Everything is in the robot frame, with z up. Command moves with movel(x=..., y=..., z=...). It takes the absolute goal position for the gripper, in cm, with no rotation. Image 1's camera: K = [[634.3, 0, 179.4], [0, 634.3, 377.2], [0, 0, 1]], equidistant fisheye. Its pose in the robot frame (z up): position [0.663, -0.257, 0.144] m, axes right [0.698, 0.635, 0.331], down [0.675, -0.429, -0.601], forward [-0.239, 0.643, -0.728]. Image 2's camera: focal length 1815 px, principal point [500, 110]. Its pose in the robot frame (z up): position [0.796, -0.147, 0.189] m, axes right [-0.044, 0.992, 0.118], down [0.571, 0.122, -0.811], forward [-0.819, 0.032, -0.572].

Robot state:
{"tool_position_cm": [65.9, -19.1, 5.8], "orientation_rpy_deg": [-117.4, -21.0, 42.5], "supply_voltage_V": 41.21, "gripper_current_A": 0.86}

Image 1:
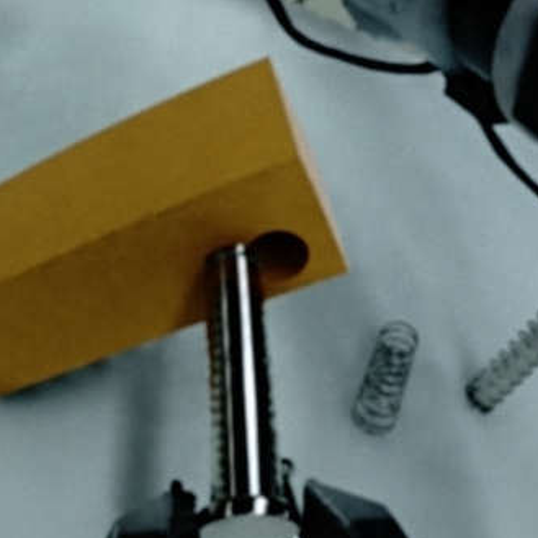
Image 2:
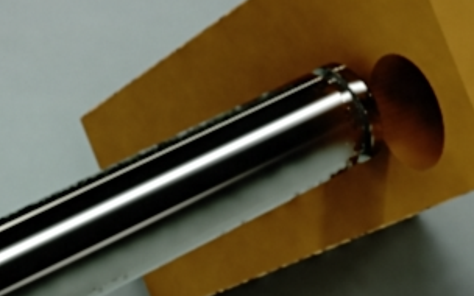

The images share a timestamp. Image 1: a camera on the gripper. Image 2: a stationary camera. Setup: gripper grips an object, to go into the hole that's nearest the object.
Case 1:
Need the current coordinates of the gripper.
[65.9, -19.1, 5.8]
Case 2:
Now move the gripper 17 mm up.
movel(x=65.9, y=-19.1, z=7.5)
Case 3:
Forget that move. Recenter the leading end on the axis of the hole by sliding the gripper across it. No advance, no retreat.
movel(x=66.5, y=-18.5, z=6.2)
